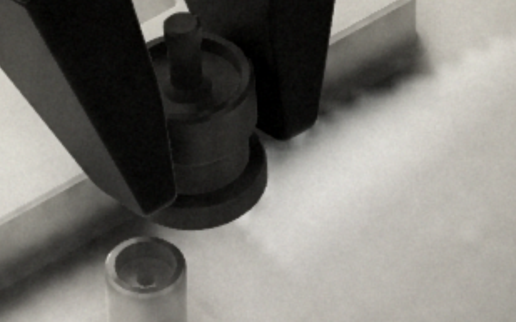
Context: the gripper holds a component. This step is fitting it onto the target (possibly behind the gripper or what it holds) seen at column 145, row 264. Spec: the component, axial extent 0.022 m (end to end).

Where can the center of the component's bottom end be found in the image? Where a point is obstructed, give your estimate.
(195, 182)
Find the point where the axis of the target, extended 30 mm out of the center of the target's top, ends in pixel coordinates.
(136, 61)
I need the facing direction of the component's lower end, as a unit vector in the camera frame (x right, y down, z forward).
[0.07, 0.69, 0.72]
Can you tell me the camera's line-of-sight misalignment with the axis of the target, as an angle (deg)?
41
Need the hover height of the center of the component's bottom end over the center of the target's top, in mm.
2.6
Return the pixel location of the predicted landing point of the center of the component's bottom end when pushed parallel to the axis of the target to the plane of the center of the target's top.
(196, 198)
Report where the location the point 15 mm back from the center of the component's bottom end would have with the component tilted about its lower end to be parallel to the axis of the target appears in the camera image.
(192, 81)
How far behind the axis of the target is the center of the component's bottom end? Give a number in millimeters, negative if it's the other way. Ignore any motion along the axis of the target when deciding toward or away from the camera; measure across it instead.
8.7
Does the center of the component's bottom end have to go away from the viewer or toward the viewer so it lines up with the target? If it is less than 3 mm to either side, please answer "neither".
toward
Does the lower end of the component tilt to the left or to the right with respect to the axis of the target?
right
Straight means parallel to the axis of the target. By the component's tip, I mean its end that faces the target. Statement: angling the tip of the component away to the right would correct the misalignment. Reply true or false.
false
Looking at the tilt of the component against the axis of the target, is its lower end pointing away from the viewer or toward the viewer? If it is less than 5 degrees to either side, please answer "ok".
ok
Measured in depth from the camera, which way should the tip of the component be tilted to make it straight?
Away from the camera
